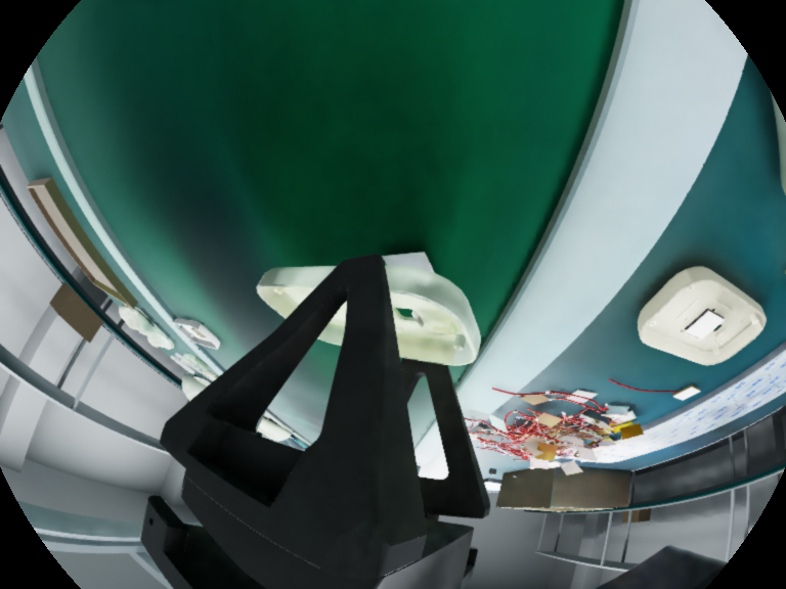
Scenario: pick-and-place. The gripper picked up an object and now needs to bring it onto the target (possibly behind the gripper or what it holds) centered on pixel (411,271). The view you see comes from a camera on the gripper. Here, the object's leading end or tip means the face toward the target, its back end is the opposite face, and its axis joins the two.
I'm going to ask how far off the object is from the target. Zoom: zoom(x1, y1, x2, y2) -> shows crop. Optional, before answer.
zoom(200, 80, 550, 430)
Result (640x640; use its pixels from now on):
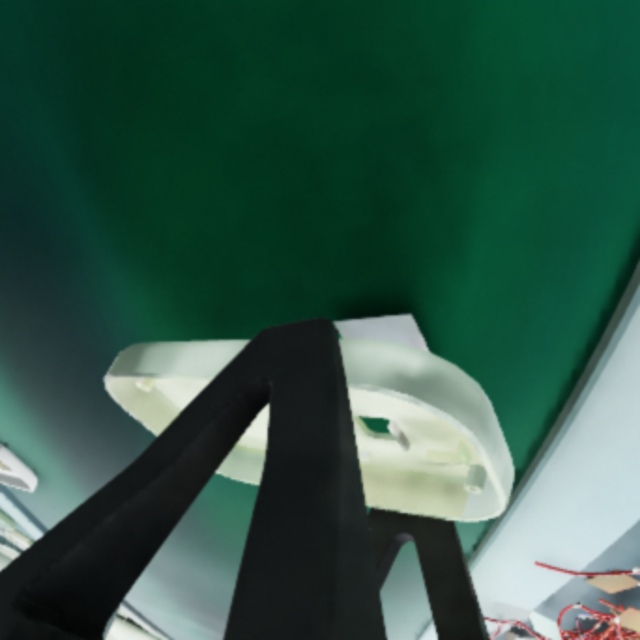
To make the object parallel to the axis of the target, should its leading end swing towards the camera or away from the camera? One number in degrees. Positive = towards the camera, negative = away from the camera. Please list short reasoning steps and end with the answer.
If it were straight, the object would be seen about 57° from end-on
It's seen about 67° from end-on
Its back end leans 67 - 57 = 10° away from the camera, so its leading end points towards the camera
Answer: -10
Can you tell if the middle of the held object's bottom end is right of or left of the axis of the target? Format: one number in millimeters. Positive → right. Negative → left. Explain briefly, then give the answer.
Leading end at (298, 407), target at (387, 349)
Gap along the axis ≈ 28.3 mm
Pushed straight on, it lands at (336, 324)
Its miss has a component of 57.4 px left
Scale that way ≈ 3.81 px/mm
Offset = 57.4 / 3.81 = 15.1 mm
Answer: -15.1
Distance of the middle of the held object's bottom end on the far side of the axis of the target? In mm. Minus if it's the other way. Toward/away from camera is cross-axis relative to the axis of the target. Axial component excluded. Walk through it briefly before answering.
Leading end at (298, 407), target at (387, 349)
Gap along the axis ≈ 28.3 mm
Pushed straight on, it lands at (336, 324)
Its miss has a component of 4.2 px towards the camera
Scale that way ≈ 2.55 px/mm
Offset = 4.2 / 2.55 = 1.6 mm
Answer: -1.6
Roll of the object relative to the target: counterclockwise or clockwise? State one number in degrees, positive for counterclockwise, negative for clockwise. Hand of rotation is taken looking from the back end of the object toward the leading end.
-2
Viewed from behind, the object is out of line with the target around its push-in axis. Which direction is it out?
Clockwise
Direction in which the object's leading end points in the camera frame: [0.33, -0.83, 0.46]
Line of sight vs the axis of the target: 48 deg
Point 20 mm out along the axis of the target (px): (367, 408)
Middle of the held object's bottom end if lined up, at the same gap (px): (357, 435)
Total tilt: 9 deg
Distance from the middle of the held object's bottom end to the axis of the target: 15.2 mm
